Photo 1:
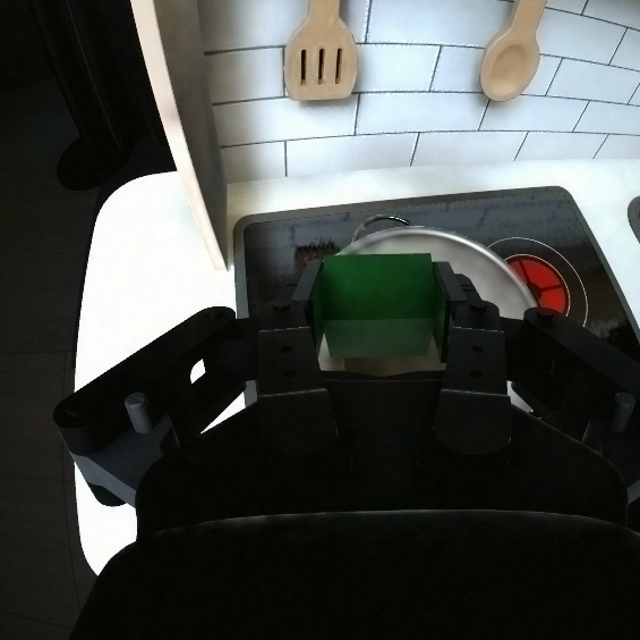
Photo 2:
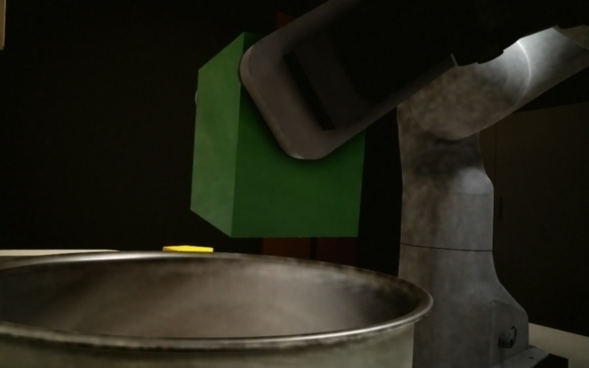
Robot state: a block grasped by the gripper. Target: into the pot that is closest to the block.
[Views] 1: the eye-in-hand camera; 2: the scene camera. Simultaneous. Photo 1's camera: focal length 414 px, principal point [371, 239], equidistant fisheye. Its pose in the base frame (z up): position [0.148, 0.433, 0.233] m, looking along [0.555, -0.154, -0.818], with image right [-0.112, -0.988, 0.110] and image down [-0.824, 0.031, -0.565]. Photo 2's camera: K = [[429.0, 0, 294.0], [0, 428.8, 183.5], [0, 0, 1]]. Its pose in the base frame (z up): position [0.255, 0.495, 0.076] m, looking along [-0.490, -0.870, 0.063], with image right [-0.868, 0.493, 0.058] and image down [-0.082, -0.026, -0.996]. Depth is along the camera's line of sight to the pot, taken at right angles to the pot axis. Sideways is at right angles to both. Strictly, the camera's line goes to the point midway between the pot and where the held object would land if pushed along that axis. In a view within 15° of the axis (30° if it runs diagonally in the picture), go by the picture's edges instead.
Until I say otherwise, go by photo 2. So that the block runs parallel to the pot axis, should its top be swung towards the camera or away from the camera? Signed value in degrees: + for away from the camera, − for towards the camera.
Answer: 6
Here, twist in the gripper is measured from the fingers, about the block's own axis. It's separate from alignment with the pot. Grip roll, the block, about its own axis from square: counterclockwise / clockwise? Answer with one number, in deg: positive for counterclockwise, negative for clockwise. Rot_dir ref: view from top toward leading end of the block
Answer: 2
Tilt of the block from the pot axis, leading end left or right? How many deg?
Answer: 0 degrees
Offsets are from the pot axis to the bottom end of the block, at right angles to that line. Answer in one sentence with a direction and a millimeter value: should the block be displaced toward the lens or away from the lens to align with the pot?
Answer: It should be displaced 25.5 mm away from the lens.
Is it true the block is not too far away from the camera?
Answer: Yes
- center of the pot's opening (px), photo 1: [432, 330]
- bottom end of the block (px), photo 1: [377, 328]
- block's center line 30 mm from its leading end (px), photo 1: [378, 293]
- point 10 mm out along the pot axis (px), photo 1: [437, 322]
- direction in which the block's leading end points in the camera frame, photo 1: [0.00, 0.60, 0.80]
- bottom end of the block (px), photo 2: [263, 221]
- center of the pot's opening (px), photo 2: [206, 274]
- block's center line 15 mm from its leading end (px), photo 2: [267, 156]
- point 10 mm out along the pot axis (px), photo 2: [208, 238]
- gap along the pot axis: 16.4 mm
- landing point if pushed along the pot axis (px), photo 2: [259, 294]
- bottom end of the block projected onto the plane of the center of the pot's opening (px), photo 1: [372, 341]
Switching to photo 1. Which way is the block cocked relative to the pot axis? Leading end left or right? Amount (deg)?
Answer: right, 6 degrees
